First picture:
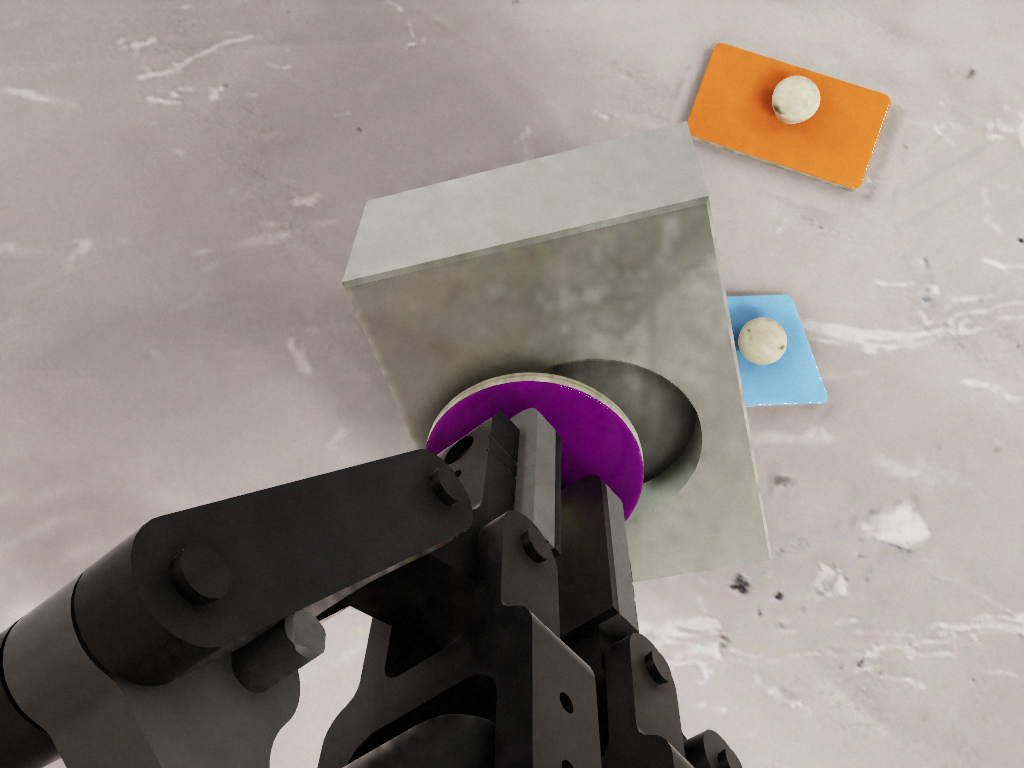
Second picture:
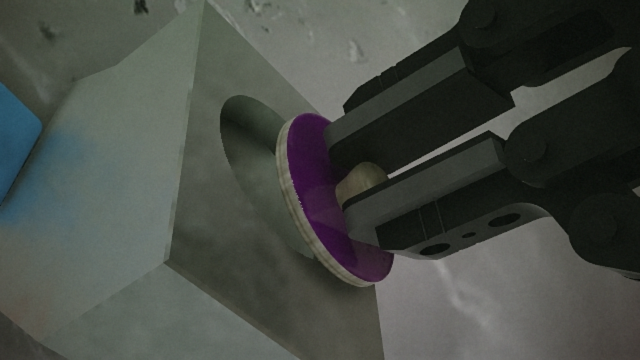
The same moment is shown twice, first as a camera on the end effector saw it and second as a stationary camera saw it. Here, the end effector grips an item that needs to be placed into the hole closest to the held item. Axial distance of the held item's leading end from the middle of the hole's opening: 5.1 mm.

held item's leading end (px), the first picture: (533, 464)
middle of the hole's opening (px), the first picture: (591, 447)
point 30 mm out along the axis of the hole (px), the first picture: (598, 560)
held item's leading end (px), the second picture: (332, 200)
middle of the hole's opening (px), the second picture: (285, 175)
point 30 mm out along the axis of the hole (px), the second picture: (392, 107)
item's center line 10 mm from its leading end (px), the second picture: (368, 183)
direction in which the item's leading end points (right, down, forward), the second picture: [-0.80, 0.40, 0.45]
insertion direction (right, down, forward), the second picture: [-0.78, 0.49, 0.38]
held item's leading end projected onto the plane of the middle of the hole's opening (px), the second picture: (315, 211)
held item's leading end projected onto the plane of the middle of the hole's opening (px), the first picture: (533, 446)
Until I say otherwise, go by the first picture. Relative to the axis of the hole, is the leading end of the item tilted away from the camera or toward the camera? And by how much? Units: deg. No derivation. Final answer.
away, 6 degrees
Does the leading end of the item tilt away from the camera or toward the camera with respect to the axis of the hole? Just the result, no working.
away
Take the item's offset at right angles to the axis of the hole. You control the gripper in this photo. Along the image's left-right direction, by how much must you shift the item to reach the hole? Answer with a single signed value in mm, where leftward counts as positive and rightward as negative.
-11 mm
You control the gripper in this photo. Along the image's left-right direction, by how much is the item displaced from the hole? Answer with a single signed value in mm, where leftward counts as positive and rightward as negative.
+11 mm
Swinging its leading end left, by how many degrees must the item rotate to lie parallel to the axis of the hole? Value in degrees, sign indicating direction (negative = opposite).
3
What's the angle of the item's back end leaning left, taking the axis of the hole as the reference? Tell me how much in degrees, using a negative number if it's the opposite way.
3
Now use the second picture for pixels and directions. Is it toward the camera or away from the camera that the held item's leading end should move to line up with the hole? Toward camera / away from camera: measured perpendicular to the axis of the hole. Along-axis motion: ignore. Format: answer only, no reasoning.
toward
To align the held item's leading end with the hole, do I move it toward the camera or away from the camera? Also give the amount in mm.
toward, 4 mm
